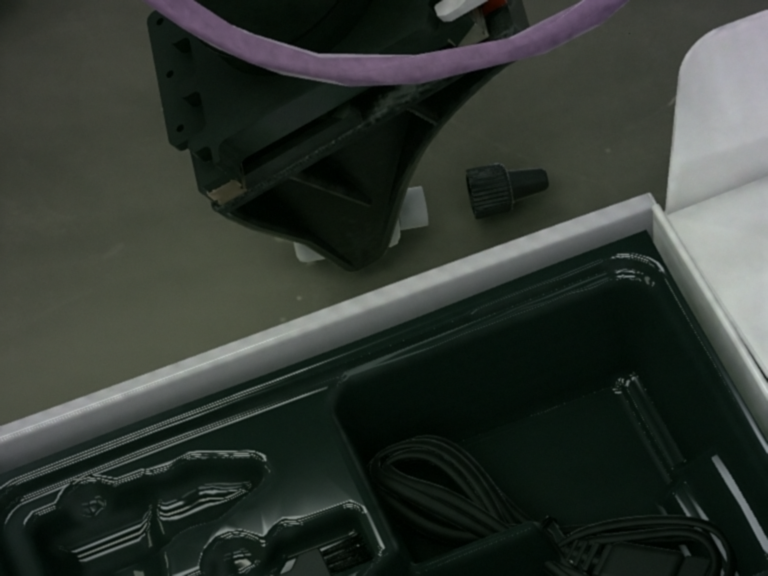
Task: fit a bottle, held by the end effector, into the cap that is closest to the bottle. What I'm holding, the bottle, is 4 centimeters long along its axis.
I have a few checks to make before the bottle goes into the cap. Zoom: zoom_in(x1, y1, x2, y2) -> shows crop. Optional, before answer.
zoom_in(380, 140, 500, 260)
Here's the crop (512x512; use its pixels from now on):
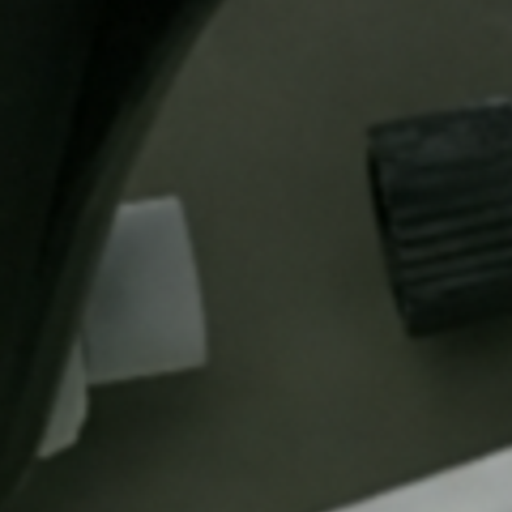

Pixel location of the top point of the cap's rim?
(367, 143)

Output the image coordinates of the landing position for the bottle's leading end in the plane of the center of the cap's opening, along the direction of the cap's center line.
(396, 238)

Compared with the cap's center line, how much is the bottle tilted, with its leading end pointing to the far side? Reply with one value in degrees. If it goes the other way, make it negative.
1

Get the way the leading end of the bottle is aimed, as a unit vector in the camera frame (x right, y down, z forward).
[0.98, -0.17, 0.07]

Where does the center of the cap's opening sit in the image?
(386, 233)

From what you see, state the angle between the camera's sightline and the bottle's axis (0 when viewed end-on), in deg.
85

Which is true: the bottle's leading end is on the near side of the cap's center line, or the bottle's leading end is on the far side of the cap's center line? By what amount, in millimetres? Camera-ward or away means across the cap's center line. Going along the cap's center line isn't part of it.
Can't tell exactly from this view: somewhere between 14 mm to the near side and 2 mm to the far side. I'd look again from closer, or from another side.

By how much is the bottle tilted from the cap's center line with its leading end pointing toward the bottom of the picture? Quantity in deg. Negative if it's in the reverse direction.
2

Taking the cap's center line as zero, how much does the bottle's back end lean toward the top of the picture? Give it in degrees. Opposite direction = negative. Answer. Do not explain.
2

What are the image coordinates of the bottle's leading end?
(189, 280)

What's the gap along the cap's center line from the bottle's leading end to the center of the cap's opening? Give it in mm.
15 mm
